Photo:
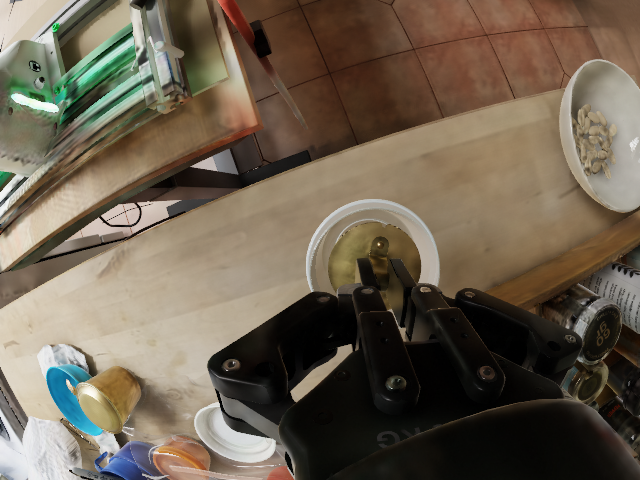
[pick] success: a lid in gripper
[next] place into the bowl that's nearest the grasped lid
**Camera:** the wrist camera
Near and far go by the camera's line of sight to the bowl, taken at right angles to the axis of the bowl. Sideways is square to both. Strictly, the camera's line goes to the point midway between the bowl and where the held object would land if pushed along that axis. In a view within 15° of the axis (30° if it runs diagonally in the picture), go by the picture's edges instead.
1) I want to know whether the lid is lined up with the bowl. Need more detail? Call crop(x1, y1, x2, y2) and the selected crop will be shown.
crop(250, 150, 490, 390)
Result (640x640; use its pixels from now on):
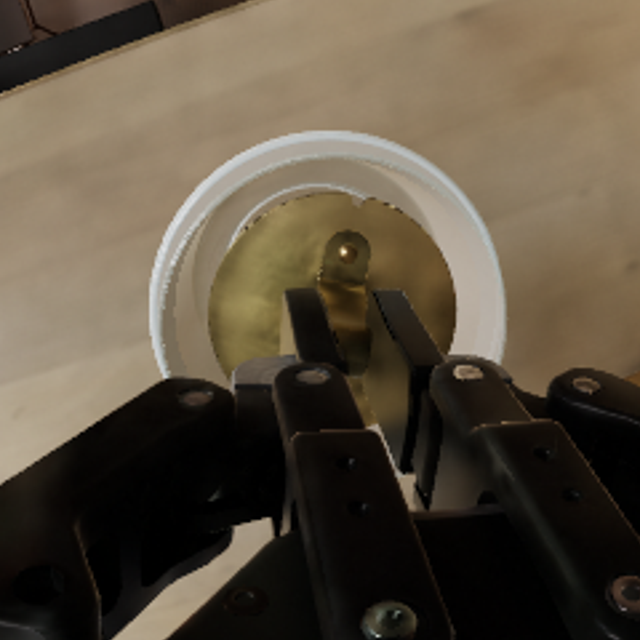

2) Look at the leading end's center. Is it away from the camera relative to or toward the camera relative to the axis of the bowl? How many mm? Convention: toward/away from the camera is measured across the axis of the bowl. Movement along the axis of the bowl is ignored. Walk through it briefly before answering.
Leading end at (333, 315), bowl at (335, 332)
Gap along the axis ≈ 1.3 mm
Pushed straight in, it lands at (332, 314)
Its miss has a component of 17.4 px toward the camera
Scale that way ≈ 4.0 px/mm
Offset = 17.4 / 4.0 = 4.4 mm
So: Toward, 4.4 mm

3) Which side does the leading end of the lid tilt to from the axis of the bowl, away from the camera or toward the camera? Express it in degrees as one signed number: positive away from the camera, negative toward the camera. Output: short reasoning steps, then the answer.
Leading end at (333, 315)
20 mm back along its center line: (338, 340)
If it were straight, that would be at (341, 338)
The difference has a component of 1.4 px away from the camera
At about 4.45 px/mm, that's 1.4 / 4.45 = 0.3 mm
Its back end leans asin(0.3 / 20) = 1° that way, so its leading end points toward the camera
So: -1
